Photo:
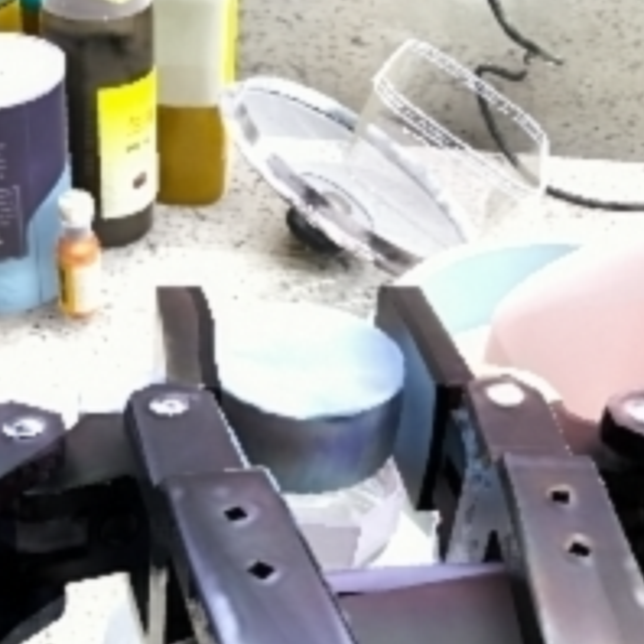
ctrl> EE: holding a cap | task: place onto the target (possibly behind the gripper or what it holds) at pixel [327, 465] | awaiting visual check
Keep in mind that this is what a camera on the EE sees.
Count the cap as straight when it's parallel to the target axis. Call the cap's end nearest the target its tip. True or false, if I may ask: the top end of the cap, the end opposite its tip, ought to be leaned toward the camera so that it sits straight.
True
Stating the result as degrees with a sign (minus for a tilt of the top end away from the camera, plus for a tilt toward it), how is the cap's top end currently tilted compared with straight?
-9°
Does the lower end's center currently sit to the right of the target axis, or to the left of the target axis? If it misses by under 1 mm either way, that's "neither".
Left
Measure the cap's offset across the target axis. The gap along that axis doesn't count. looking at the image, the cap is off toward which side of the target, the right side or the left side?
the left side
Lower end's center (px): (293, 429)
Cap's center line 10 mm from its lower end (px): (300, 377)
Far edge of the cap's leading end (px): (302, 374)
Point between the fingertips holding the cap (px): (281, 340)
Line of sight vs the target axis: 43 degrees
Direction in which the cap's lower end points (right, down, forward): [-0.02, 0.92, 0.40]
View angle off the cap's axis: 53 degrees
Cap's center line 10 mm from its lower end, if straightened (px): (298, 383)
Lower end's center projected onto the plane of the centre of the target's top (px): (289, 461)
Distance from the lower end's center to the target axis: 6.4 mm
